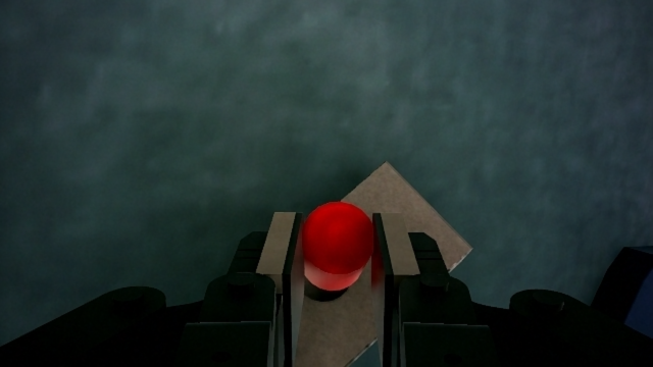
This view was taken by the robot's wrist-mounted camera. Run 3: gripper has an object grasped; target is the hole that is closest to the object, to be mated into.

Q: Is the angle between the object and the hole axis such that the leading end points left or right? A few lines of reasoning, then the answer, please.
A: Leading end at (332, 259)
20 mm back along its center line: (336, 244)
If it were straight, that would be at (331, 243)
The difference has a component of 5.2 px right
At about 4.05 px/mm, that's 5.2 / 4.05 = 1.3 mm
Its back end leans asin(1.3 / 20) = 4° that way, so its leading end points left
Answer: left

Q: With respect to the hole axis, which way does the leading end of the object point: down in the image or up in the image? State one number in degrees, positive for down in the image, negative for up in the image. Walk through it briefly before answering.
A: Leading end at (332, 259)
20 mm back along its center line: (336, 244)
If it were straight, that would be at (331, 243)
The difference has a component of 1.0 px down in the image
At about 3.96 px/mm, that's 1.0 / 3.96 = 0.3 mm
Its back end leans asin(0.3 / 20) = 1° that way, so its leading end points up in the image
Answer: -1

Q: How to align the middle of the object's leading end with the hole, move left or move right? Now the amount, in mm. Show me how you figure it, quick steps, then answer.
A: Leading end at (332, 259), hole at (323, 272)
Gap along the axis ≈ 24.1 mm
Pushed straight in, it lands at (332, 275)
Its miss has a component of 8.9 px right
Scale that way ≈ 3.21 px/mm
Offset = 8.9 / 3.21 = 2.8 mm
Answer: left, 2.8 mm

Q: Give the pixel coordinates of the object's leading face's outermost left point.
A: (299, 259)

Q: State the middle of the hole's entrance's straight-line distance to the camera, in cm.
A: 20.6 cm

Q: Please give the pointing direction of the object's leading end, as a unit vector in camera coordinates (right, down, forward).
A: [-0.05, 0.30, 0.95]

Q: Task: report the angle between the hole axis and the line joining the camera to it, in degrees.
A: 11°
